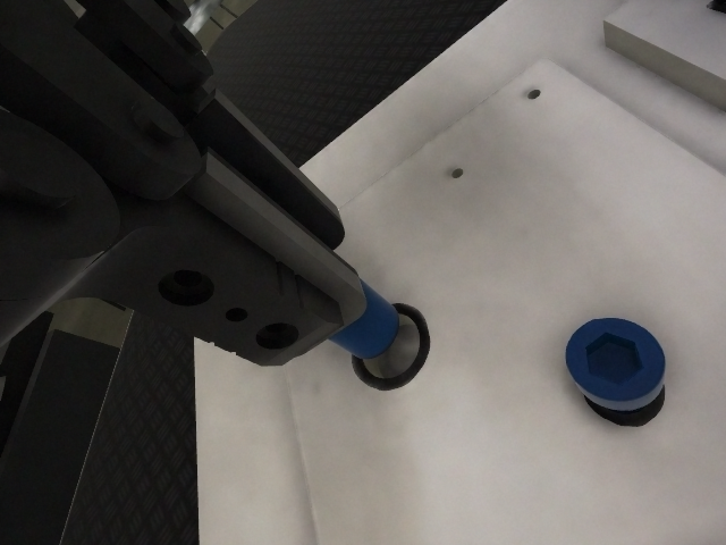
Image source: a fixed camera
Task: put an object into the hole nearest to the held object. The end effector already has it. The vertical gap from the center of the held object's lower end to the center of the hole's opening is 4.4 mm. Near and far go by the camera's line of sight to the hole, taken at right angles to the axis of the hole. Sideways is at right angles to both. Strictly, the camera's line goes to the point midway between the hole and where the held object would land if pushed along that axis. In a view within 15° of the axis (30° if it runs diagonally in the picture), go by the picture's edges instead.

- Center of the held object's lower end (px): [373, 330]
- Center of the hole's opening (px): [388, 344]
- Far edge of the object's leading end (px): [355, 318]
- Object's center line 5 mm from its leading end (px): [362, 321]
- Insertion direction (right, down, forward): [0.53, 0.43, 0.73]
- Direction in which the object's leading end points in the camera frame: [0.57, 0.49, 0.66]
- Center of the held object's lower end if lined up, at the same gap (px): [380, 339]
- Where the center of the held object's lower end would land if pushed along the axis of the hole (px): [382, 335]

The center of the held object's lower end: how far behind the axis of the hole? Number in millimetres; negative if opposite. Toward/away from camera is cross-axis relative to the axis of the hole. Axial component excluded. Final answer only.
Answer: 3

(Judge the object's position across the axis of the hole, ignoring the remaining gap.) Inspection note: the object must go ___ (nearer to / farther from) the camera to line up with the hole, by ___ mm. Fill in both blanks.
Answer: Nearer to, 3 mm

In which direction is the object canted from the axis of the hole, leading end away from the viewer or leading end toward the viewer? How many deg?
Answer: Toward, 6°

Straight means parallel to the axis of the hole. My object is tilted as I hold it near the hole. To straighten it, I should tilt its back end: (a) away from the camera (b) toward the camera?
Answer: b
